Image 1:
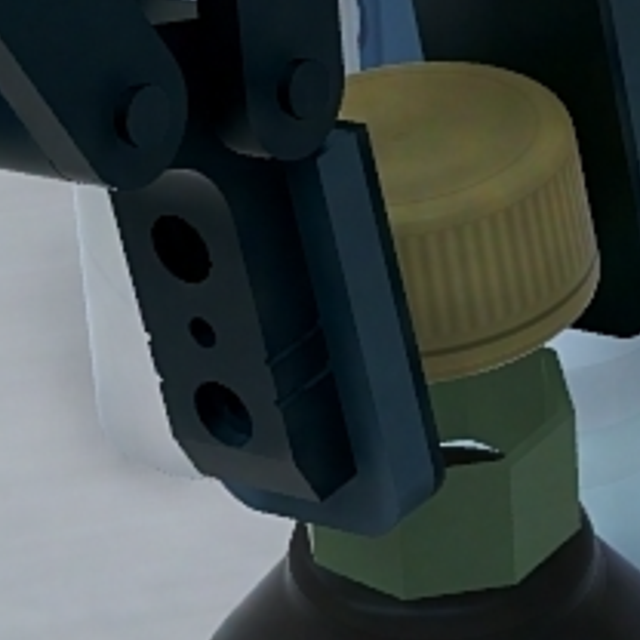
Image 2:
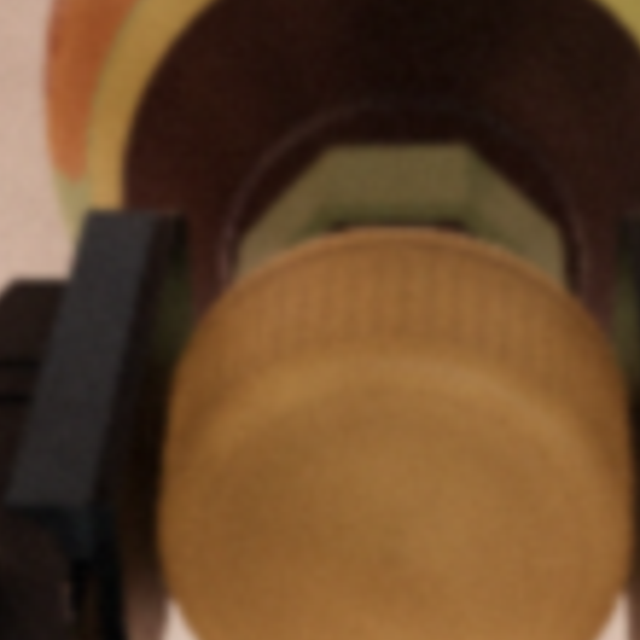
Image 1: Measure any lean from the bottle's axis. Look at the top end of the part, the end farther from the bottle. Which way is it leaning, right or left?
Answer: Left

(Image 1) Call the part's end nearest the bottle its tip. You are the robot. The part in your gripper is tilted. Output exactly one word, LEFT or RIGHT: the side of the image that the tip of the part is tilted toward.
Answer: RIGHT

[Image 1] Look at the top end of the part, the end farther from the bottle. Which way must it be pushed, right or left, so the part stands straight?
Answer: Right

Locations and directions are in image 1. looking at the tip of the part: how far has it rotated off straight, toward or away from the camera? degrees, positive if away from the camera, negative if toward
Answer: -4°

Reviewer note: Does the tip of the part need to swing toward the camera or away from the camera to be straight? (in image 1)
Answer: The tip needs to swing 4° away from the camera.

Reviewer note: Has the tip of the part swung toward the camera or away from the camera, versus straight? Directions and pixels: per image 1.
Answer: The tip has swung 4° toward the camera.
